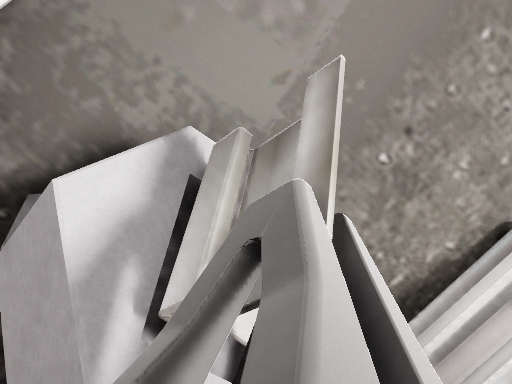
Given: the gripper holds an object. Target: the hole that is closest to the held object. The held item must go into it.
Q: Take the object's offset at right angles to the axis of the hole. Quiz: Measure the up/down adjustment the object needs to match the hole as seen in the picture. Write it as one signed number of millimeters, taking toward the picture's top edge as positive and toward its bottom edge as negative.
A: -2 mm
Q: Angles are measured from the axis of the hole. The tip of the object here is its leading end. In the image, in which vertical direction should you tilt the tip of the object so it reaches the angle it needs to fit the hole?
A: Down
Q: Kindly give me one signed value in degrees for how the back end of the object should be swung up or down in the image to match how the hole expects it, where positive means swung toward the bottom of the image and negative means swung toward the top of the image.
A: -9°
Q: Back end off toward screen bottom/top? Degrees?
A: Toward screen bottom, 9°
